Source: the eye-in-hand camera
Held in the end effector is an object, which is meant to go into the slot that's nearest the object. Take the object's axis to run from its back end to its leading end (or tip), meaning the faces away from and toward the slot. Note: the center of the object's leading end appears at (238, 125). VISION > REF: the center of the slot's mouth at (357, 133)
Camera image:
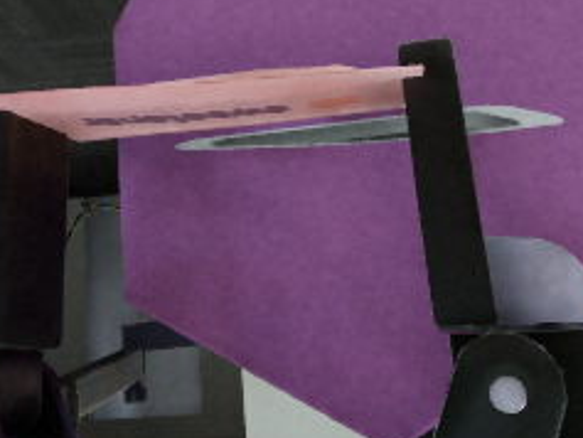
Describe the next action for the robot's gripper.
Move the object 18 mm to the right and 3 mm toward the top of the picture. Then push it straight in.
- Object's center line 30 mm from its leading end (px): (187, 88)
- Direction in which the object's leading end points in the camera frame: [0.27, 0.23, 0.94]
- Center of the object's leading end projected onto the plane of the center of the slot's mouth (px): (272, 149)
